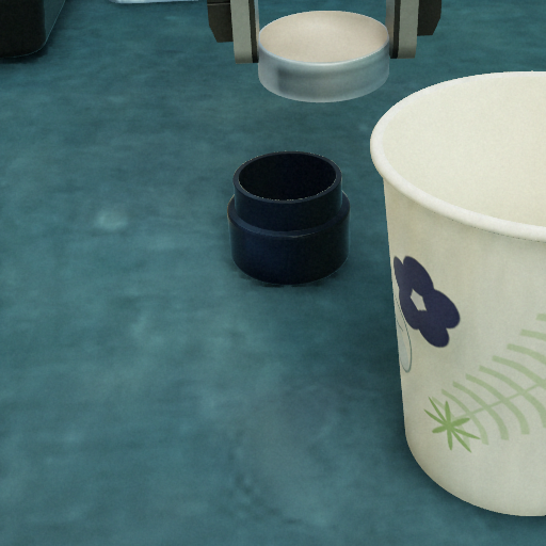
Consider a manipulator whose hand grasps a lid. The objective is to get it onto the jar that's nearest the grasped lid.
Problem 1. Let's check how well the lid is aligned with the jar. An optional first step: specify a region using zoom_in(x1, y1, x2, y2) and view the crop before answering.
zoom_in(230, 0, 510, 280)
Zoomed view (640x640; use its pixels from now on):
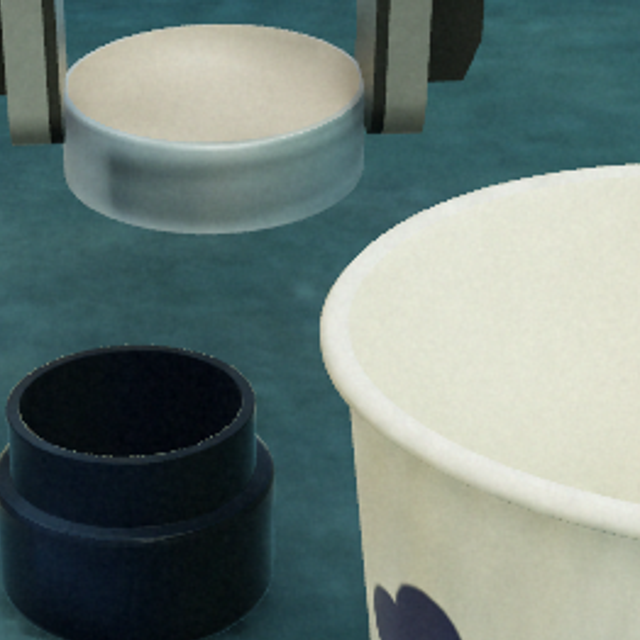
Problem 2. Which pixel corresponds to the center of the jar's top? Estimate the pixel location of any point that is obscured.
(130, 400)
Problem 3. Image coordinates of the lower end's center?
(213, 165)
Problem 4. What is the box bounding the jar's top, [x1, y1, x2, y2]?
[5, 344, 254, 462]
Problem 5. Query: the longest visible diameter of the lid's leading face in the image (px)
298 px
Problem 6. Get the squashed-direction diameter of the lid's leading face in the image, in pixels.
130 px
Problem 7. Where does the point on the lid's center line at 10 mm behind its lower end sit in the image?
(212, 95)
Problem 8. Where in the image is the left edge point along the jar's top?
(4, 404)
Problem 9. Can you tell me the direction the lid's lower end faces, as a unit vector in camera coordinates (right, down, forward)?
[0.05, 0.78, 0.63]
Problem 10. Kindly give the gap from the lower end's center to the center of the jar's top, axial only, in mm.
33.7 mm
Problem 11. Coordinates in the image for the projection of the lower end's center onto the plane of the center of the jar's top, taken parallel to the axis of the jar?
(215, 388)
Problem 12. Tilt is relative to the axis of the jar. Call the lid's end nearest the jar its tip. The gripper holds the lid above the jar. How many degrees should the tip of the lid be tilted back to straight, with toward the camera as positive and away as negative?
+4°
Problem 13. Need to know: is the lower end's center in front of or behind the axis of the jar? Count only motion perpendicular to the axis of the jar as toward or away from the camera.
Behind
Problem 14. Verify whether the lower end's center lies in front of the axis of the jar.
No
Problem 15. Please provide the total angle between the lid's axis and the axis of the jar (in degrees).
4°
